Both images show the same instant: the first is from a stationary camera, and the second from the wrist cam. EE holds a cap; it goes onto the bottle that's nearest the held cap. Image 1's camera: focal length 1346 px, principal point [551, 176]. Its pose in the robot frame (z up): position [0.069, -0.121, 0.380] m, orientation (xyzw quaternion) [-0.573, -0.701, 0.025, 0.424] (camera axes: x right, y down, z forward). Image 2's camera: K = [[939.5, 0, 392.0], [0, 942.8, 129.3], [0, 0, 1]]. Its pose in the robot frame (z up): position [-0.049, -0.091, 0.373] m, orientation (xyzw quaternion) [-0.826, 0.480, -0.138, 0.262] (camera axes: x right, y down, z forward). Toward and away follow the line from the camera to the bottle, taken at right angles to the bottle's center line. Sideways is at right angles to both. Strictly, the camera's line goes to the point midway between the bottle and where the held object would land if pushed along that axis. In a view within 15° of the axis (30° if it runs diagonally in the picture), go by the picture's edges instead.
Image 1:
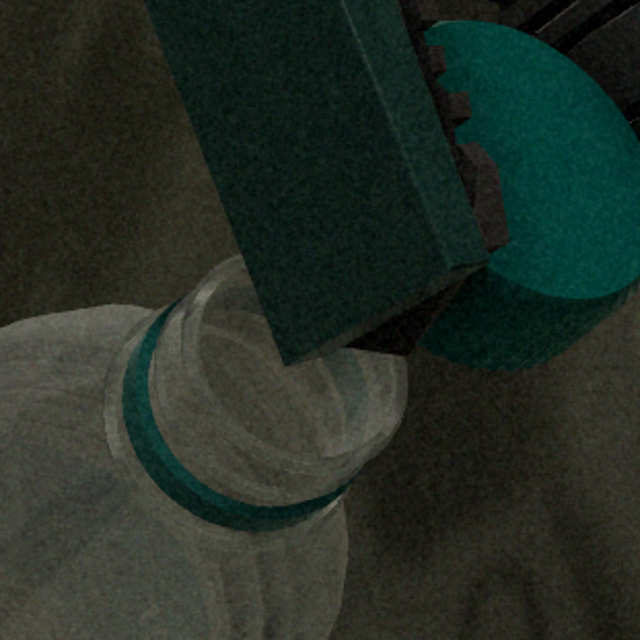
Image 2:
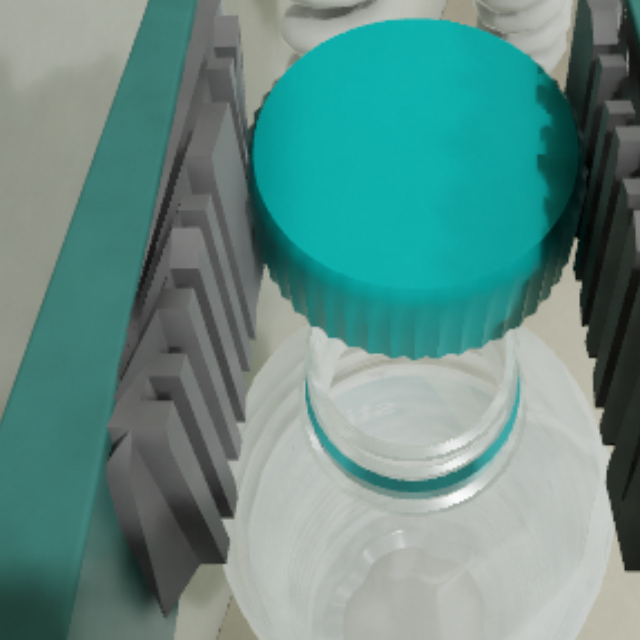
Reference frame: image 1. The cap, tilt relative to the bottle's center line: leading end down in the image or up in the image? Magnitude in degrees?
up, 1°
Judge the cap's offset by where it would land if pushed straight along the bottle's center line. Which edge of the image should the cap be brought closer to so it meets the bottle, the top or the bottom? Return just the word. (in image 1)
top
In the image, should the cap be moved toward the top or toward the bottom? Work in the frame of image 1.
Top
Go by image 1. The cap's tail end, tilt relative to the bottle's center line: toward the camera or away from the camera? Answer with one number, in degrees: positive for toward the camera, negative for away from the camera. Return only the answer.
1
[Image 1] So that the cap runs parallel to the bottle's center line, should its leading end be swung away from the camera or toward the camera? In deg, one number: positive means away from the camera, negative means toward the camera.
-1
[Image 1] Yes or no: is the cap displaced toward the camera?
Yes
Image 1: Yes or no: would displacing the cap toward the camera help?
No
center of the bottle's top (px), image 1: [303, 353]
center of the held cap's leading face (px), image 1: [461, 218]
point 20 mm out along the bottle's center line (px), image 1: [390, 268]
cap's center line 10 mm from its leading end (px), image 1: [519, 164]
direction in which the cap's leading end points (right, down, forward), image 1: [-0.57, 0.51, 0.64]
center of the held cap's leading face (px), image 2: [415, 207]
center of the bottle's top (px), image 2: [411, 348]
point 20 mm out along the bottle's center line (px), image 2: [410, 281]
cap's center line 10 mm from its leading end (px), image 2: [415, 152]
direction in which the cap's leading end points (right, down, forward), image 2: [0.02, 0.57, 0.82]
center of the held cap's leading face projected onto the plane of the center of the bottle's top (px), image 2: [415, 335]
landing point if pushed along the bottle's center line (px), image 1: [305, 368]
